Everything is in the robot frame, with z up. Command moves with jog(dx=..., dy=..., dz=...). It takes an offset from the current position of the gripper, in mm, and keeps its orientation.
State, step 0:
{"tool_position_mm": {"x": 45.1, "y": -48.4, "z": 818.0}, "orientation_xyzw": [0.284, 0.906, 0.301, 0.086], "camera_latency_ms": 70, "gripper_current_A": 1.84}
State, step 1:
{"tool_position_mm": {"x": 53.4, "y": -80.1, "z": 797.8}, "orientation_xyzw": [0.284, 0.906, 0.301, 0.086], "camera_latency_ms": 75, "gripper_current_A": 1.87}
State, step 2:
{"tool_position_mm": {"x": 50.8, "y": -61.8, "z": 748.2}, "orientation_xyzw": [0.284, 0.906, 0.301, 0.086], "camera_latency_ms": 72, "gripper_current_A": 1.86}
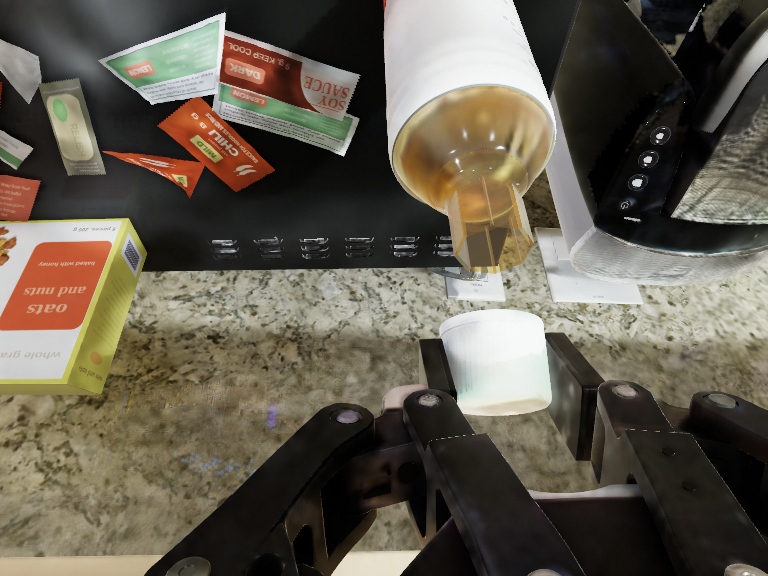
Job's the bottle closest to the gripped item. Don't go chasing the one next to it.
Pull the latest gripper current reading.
1.86 A
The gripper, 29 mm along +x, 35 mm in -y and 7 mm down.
jog(dx=29.0, dy=-35.0, dz=-7.0)
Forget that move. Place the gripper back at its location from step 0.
jog(dx=-5.7, dy=13.4, dz=69.8)
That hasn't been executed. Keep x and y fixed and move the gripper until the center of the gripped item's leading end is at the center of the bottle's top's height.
jog(dx=0.0, dy=0.0, dz=-28.4)
